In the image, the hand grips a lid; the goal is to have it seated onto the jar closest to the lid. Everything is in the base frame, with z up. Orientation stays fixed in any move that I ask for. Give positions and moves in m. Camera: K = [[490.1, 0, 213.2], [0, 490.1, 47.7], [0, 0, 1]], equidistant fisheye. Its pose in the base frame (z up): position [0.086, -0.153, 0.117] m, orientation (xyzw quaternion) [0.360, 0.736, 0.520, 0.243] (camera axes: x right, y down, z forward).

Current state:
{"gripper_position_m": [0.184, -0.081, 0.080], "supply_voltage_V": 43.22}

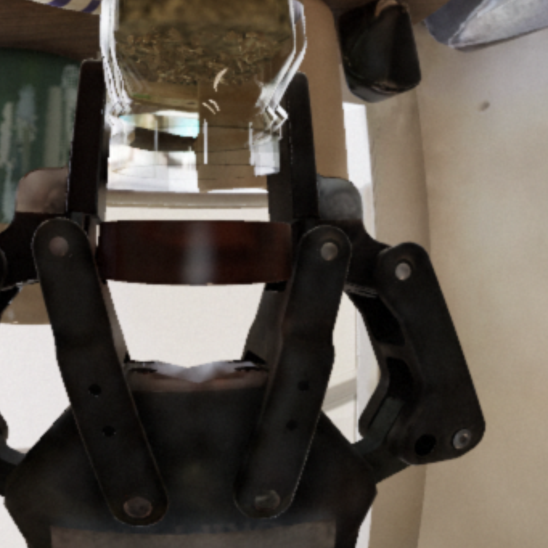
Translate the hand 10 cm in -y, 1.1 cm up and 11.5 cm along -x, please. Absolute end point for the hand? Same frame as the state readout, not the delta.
[0.069, -0.181, 0.091]
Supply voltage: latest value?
43.22 V
